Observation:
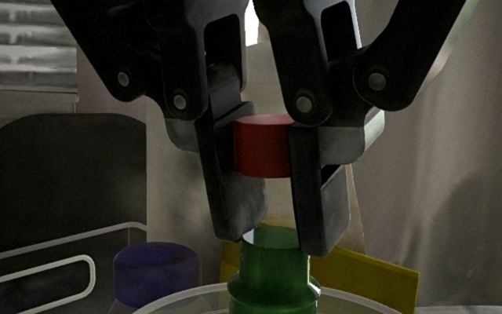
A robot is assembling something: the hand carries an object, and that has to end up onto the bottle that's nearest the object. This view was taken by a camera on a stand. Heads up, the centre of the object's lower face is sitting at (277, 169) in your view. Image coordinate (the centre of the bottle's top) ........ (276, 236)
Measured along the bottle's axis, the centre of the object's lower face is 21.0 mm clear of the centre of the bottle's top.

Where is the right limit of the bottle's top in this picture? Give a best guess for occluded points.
(311, 238)
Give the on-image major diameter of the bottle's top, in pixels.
69
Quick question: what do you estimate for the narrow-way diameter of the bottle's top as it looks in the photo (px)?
23
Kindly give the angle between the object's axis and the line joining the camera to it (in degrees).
77.8
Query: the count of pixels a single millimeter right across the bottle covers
3.4
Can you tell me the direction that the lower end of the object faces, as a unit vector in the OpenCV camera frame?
[0.03, 0.98, 0.19]
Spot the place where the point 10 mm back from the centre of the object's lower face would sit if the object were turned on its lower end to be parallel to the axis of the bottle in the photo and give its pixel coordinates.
(278, 134)
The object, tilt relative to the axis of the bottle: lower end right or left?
right
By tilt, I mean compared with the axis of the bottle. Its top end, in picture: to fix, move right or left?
right
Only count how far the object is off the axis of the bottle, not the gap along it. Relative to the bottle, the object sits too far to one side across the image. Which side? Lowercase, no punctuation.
left
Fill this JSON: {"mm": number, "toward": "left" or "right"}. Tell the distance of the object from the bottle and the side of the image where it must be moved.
{"mm": 0.8, "toward": "right"}
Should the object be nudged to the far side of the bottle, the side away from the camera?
Yes
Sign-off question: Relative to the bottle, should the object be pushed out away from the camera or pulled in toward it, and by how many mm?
Out away from the camera, 3.0 mm
